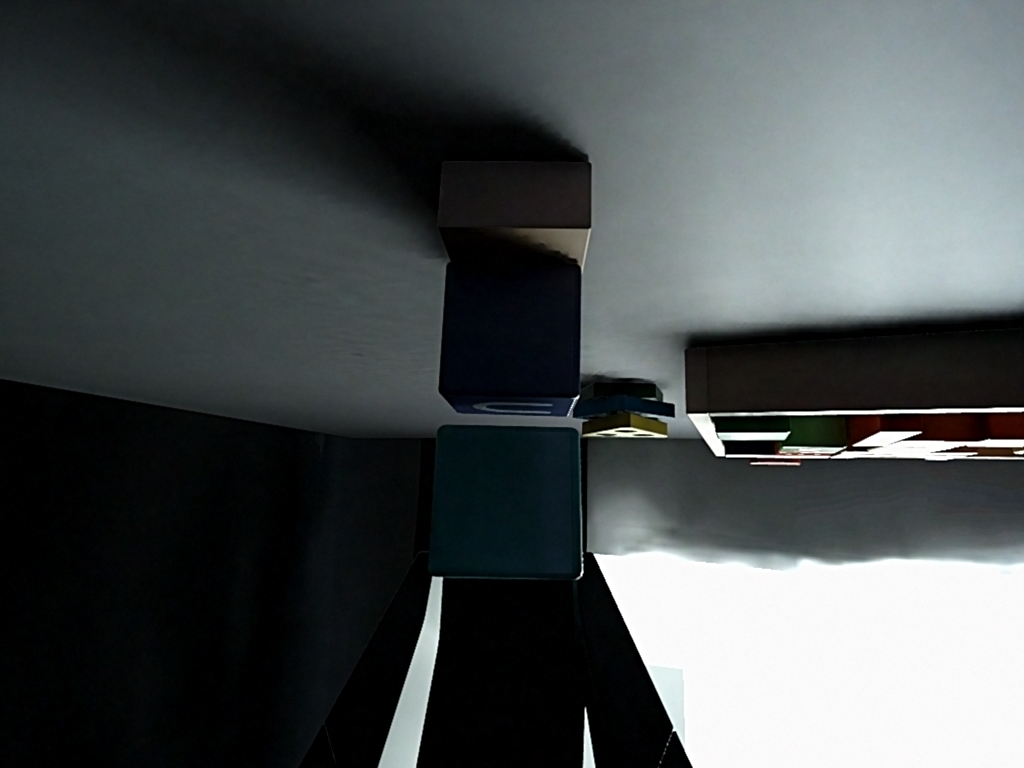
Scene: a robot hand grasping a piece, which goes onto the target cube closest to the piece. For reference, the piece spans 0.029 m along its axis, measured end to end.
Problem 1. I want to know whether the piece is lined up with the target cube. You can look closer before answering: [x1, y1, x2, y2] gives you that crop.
[400, 310, 670, 580]
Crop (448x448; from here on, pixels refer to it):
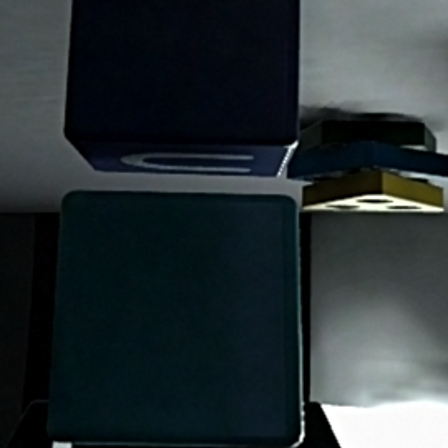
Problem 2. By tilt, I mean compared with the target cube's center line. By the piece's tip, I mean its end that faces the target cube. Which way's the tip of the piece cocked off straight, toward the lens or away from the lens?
Away
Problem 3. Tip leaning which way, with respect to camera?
Away from the camera.
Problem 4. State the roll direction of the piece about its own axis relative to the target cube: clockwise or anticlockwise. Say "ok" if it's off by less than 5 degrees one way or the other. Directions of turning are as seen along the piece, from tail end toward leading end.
ok
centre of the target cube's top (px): (183, 161)
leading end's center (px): (179, 216)
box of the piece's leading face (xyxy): [59, 186, 300, 240]
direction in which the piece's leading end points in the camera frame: [0.02, -0.95, 0.32]
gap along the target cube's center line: 7 mm
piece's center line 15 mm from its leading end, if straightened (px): (174, 328)
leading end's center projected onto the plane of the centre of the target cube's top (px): (181, 161)
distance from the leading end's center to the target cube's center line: 1 mm
